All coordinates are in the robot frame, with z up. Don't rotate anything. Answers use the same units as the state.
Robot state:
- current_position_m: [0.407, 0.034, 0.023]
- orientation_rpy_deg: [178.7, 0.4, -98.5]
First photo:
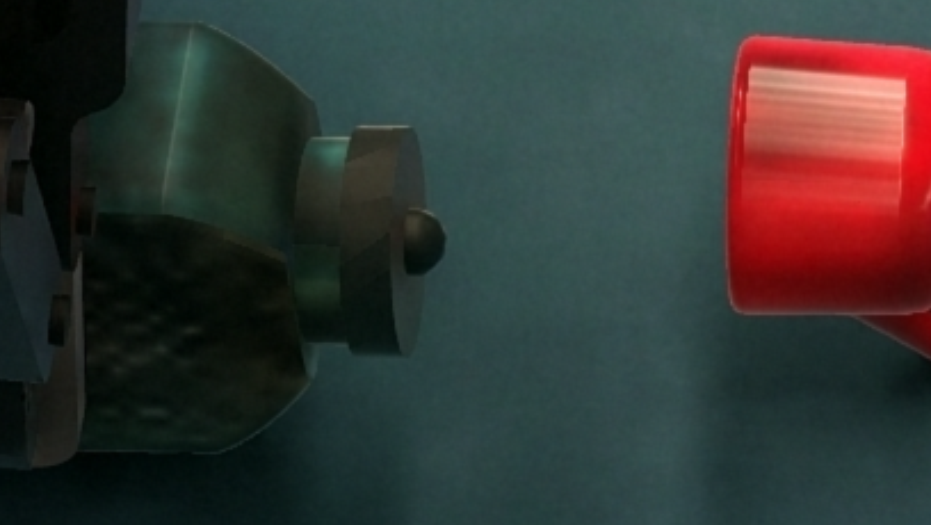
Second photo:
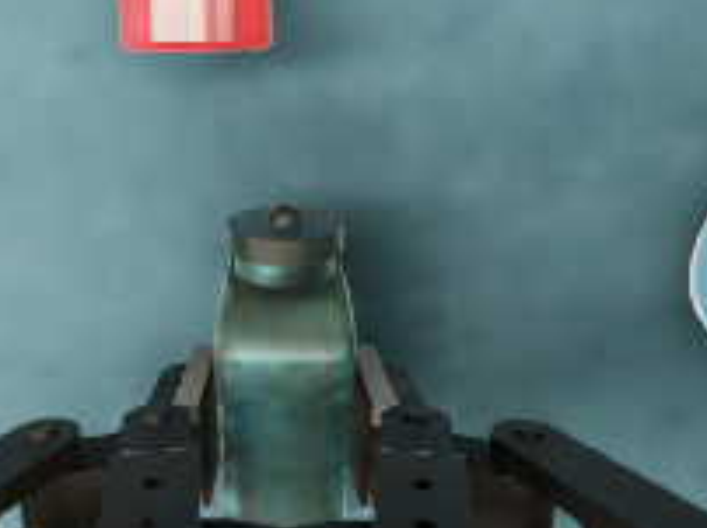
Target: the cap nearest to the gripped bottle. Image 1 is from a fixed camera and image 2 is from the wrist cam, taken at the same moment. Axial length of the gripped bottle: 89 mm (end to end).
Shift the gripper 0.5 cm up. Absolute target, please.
[0.407, 0.034, 0.028]
